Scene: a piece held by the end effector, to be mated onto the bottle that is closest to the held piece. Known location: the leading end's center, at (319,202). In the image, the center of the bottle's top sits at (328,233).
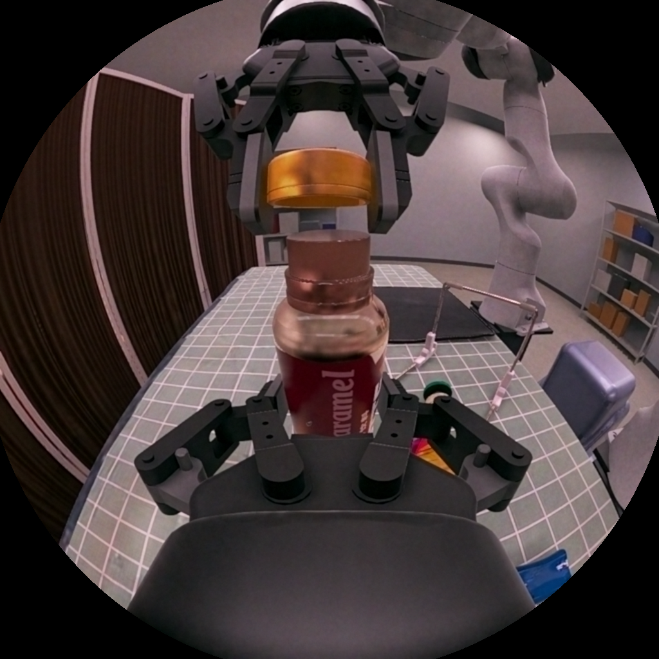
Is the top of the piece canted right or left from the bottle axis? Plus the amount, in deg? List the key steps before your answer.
Leading end at (319,202)
10 mm back along its center line: (319,178)
If it were straight, that would be at (318,177)
The difference has a component of 0.5 px right
At about 2.62 px/mm, that's 0.5 / 2.62 = 0.2 mm
Its top leans asin(0.2 / 10) = 1° that way, so its leading end points left
=> 1° right
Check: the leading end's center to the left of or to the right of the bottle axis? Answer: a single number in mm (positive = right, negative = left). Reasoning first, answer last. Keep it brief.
Leading end at (319,202), bottle at (328,233)
Gap along the axis ≈ 13.2 mm
Pushed straight on, it lands at (320,234)
Its miss has a component of 8.2 px left
Scale that way ≈ 2.48 px/mm
Offset = 8.2 / 2.48 = 3.3 mm
=> -3.3
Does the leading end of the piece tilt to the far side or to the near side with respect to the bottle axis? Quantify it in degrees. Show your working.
If it were straight, the piece would be seen about 90° from end-on
It's seen about 98° from end-on
Its top leans 98 - 90 = 8° to the far side, so its leading end points to the near side
=> 8° to the near side
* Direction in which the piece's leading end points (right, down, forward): [0.00, 0.92, 0.39]
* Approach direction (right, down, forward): [0.01, 0.86, 0.51]
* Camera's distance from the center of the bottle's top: 10.0 cm
